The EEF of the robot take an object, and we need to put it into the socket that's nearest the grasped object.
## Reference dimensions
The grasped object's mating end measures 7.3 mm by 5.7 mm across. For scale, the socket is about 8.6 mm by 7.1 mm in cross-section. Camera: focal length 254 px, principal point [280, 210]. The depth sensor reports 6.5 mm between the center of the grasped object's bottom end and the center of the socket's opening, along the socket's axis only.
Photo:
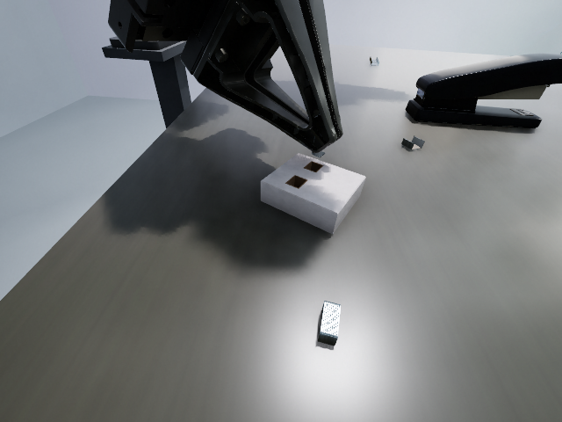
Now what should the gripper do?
Swing the object's back end 5.4° left and 2.4° to the near side, pivoting on its lower end. Twist it 2.0° clockwise, as seen from its back end. Shift the object 1.3 mm left and 3.1 mm to the near side. Then slide it straight in.
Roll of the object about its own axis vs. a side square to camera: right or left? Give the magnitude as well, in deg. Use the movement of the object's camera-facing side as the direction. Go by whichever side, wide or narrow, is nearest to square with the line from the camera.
Hard to tell from this view: somewhere between 32.0° left and 4.0° right. I'd look again from closer, or from another side.
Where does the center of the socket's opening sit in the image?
[313, 166]
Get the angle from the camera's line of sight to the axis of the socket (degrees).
60.0
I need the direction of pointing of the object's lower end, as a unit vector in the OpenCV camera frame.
[-0.15, 0.77, 0.63]
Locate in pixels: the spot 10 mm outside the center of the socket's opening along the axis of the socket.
[316, 150]
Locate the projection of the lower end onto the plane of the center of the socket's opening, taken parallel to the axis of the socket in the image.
[316, 164]
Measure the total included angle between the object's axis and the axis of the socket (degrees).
5.9
